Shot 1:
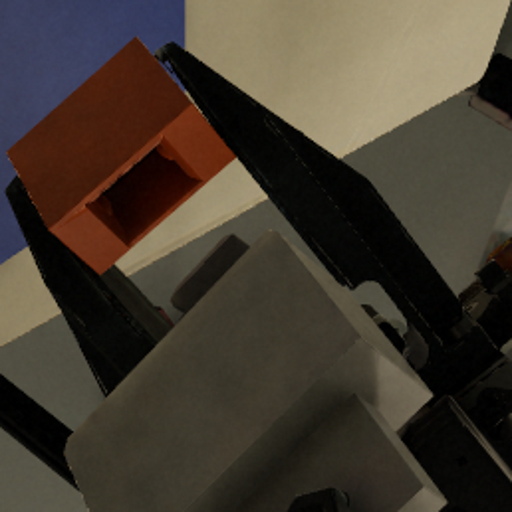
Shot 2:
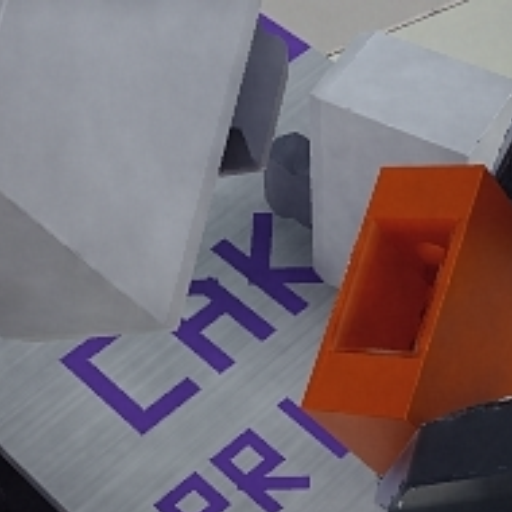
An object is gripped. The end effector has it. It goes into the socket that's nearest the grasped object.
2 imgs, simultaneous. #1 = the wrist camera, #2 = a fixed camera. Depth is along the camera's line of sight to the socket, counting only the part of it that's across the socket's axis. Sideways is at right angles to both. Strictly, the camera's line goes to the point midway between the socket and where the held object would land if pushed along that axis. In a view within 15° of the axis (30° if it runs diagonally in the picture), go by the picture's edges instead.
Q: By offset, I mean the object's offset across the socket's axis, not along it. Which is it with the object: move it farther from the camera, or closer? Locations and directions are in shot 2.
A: Move it closer to the camera, 2.3 mm.
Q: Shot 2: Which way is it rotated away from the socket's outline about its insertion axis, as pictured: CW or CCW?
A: CCW
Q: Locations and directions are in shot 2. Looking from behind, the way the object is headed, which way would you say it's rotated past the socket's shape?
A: Counterclockwise.
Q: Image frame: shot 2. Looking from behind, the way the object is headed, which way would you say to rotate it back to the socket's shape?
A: Clockwise.
